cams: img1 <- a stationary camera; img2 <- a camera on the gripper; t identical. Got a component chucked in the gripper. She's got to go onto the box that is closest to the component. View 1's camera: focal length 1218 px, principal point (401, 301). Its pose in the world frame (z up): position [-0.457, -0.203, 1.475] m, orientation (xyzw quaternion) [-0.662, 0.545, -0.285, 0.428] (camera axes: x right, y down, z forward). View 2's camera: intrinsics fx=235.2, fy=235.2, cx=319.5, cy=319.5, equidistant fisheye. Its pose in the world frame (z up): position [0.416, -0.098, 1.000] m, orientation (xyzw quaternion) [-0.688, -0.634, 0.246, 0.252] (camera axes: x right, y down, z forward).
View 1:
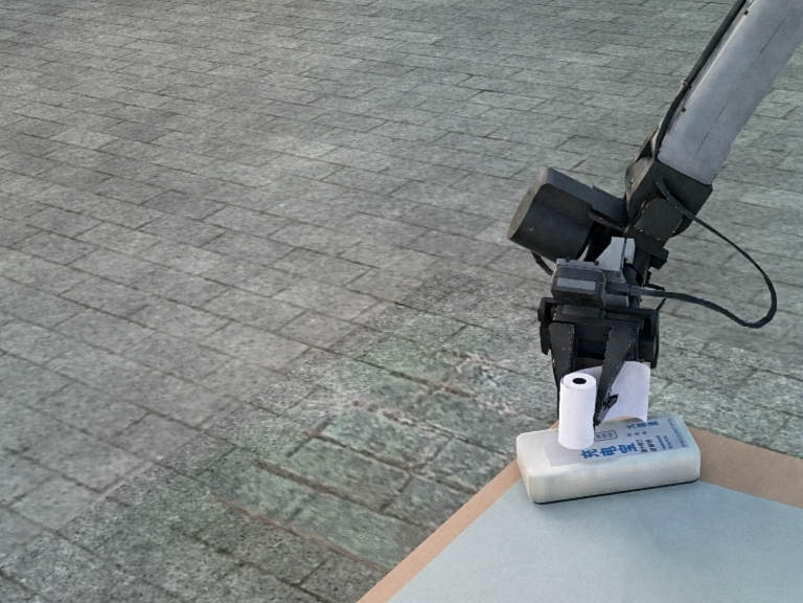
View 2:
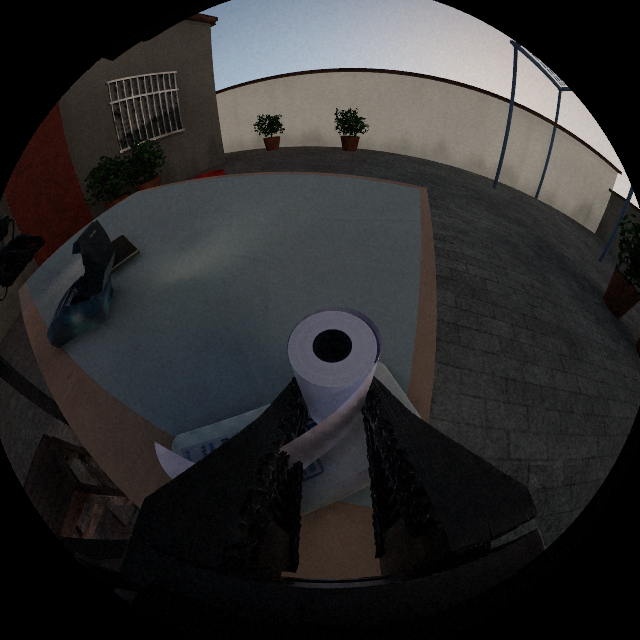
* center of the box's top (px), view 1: (606, 442)
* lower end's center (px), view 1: (600, 430)
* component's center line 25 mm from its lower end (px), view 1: (601, 404)
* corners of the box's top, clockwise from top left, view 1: (515, 433), (677, 410), (701, 452), (531, 477)
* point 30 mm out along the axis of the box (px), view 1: (606, 412)
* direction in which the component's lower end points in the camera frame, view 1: [0.03, 0.90, 0.44]
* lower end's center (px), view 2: (302, 441)
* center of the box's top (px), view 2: (295, 452)
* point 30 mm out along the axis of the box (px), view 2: (287, 440)
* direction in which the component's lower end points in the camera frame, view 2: [0.06, 0.62, 0.78]
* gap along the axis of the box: 13.7 mm
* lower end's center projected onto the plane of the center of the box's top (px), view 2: (304, 446)
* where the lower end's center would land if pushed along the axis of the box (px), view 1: (600, 444)

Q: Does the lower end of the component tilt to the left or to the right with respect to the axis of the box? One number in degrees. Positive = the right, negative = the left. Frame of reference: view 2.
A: +2.6

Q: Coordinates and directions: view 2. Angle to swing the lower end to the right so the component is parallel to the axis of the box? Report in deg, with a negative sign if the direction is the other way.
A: -2.6

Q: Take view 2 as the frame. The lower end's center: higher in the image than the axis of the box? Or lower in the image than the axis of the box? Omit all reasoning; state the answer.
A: higher

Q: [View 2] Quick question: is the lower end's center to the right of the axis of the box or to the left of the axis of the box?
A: right

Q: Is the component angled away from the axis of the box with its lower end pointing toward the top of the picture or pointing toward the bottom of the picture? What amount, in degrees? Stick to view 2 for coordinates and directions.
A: 2.9° up

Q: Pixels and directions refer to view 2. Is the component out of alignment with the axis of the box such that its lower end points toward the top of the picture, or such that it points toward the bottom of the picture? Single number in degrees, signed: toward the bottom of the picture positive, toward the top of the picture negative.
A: -2.9

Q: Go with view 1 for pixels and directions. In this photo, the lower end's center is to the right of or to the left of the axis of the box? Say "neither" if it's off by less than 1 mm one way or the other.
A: left

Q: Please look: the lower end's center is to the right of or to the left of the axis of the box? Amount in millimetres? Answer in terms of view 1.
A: 5.3 mm left
